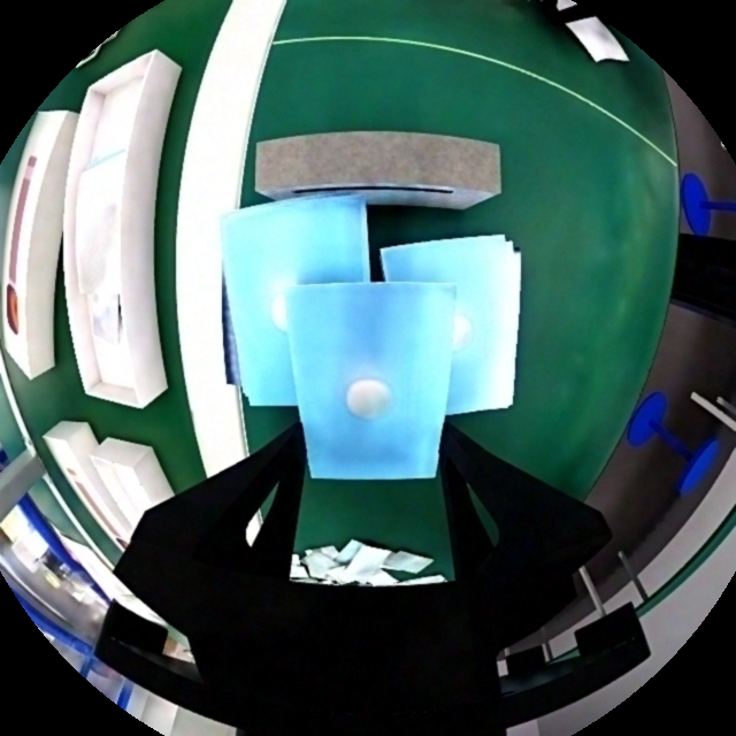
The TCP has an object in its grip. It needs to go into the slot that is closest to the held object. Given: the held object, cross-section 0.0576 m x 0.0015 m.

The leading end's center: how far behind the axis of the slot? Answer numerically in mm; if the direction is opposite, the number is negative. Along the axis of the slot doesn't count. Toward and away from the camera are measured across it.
-18.1

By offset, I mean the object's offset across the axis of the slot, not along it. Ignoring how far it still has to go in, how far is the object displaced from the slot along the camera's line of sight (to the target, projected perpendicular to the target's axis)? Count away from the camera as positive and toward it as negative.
-18.1 mm

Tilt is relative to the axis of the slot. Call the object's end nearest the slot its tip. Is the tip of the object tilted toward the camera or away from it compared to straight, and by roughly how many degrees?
Toward the camera, 2°

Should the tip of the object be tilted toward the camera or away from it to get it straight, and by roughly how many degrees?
Away from the camera, 2°

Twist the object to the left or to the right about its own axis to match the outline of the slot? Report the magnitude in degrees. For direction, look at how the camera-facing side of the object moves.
0 deg

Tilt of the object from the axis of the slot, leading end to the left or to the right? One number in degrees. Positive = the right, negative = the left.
-1

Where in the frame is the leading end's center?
(369, 282)

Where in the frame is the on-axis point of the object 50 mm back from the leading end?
(372, 414)

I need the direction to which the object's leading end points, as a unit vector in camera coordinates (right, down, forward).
[-0.02, -0.91, -0.41]

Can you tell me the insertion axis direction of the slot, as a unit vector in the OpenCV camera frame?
[0.00, -0.92, -0.38]

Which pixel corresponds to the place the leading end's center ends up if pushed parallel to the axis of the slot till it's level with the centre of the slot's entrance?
(369, 175)
